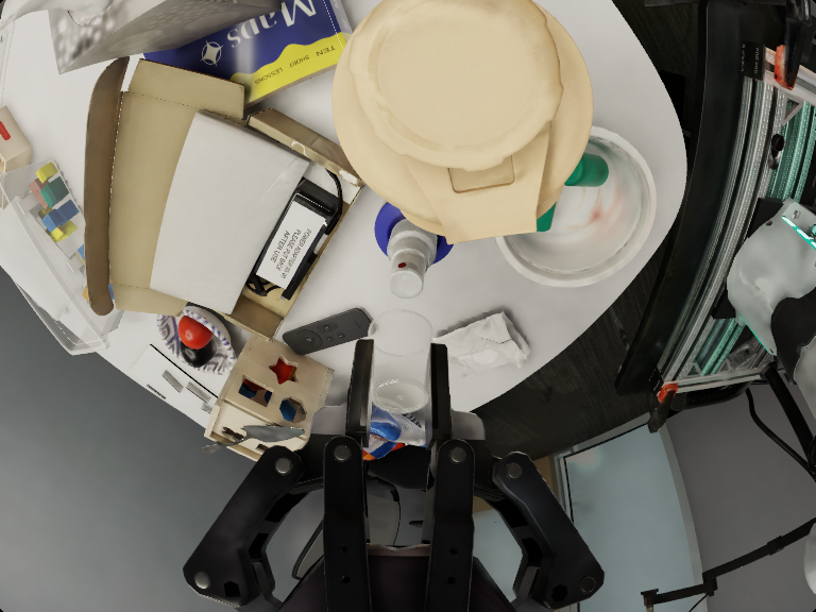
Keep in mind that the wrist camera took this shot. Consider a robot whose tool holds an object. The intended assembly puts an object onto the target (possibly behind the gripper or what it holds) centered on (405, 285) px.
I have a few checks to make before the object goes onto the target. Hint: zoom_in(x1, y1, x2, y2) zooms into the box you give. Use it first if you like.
zoom_in(310, 240, 490, 420)
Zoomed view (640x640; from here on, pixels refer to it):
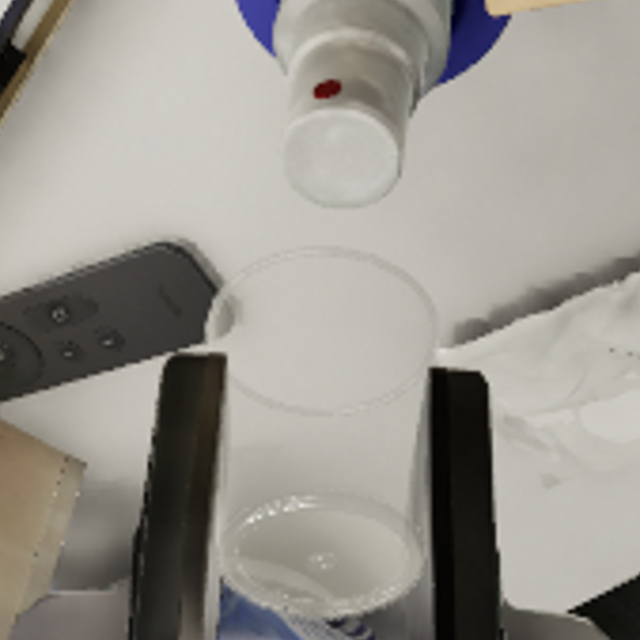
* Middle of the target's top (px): [339, 162]
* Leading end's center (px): [323, 334]
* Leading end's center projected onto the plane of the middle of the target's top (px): [351, 165]
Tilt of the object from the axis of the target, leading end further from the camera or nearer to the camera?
Further
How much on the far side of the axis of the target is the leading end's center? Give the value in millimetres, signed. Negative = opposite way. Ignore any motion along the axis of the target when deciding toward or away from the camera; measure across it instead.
0
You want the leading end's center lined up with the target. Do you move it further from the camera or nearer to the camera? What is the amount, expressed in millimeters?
0 mm
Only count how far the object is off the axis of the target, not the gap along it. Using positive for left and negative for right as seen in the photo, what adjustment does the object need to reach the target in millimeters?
+2 mm
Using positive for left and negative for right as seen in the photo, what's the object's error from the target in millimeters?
-2 mm
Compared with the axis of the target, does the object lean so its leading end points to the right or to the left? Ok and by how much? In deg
6 degrees left
